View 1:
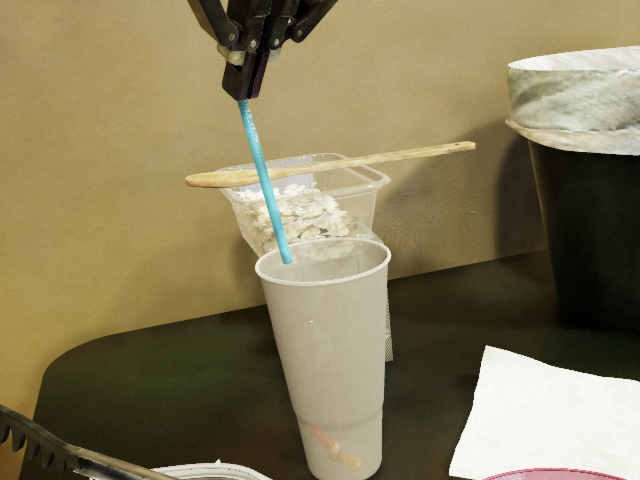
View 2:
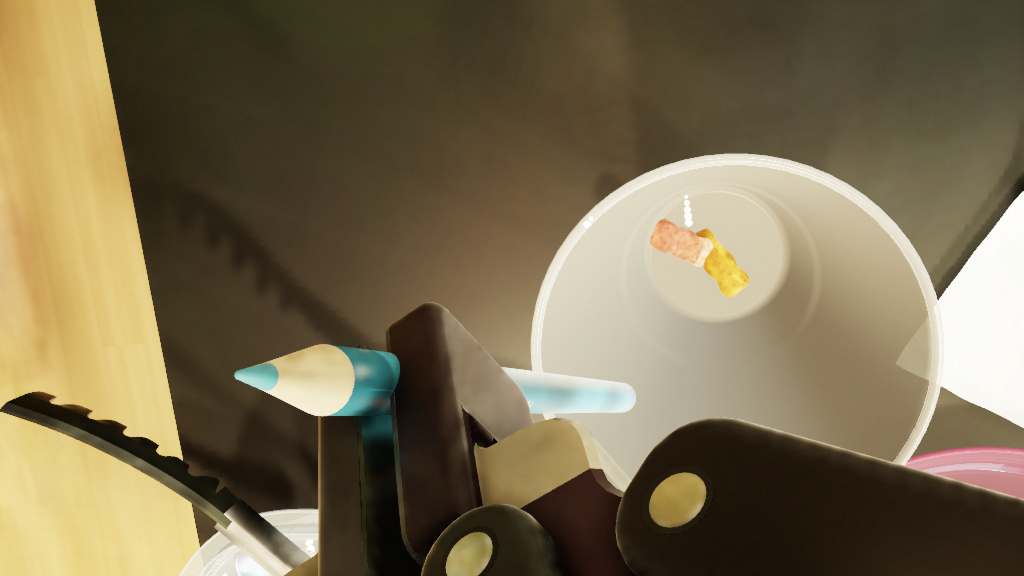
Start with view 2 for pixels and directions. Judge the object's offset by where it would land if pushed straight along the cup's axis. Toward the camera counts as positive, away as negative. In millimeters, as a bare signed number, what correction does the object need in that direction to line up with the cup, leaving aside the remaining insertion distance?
11.7

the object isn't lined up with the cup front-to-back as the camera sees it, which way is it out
back, away from the camera

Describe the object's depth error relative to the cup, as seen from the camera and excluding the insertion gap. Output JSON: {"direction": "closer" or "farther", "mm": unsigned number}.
{"direction": "farther", "mm": 11.7}

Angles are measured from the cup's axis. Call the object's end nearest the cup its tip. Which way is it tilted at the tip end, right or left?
right

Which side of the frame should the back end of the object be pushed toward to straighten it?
Right

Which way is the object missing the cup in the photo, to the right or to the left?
It's missing it to the left.

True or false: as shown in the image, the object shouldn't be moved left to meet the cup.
True

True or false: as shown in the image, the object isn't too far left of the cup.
False

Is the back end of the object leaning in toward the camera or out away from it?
toward
